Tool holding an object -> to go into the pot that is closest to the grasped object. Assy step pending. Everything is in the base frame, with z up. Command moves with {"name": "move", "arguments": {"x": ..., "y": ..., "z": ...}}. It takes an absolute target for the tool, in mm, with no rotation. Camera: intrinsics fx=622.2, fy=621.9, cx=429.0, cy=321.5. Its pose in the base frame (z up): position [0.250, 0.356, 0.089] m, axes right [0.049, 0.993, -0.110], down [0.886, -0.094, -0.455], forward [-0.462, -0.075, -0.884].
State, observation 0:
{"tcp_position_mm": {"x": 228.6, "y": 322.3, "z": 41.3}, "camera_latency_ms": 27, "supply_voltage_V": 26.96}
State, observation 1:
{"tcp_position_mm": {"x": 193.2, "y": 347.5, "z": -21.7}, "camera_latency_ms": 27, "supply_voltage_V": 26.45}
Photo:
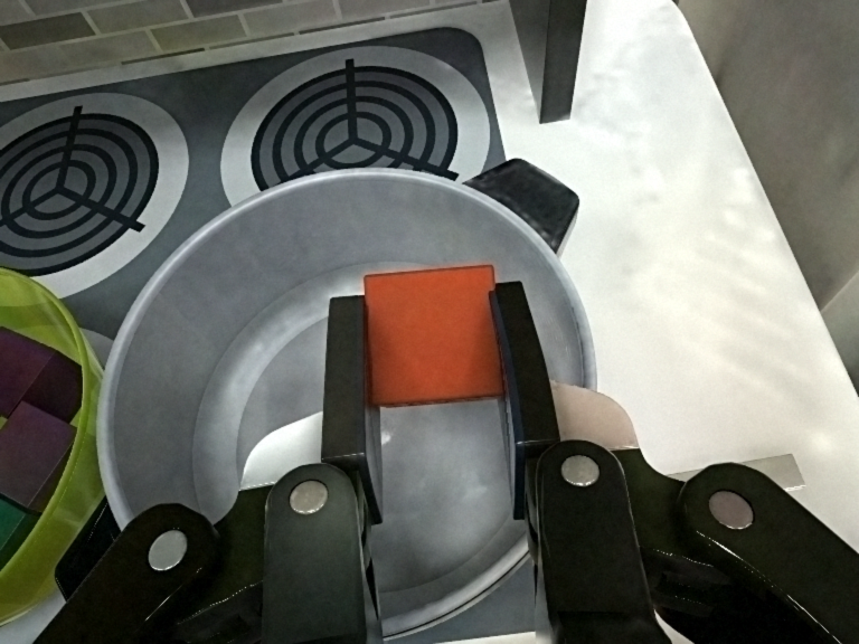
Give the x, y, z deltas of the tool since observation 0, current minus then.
{"x": -35.4, "y": 25.2, "z": -63.0}

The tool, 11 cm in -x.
{"name": "move", "arguments": {"x": 83.2, "y": 347.5, "z": -21.7}}

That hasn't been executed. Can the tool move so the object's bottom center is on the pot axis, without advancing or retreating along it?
{"name": "move", "arguments": {"x": 188.2, "y": 322.1, "z": -21.7}}
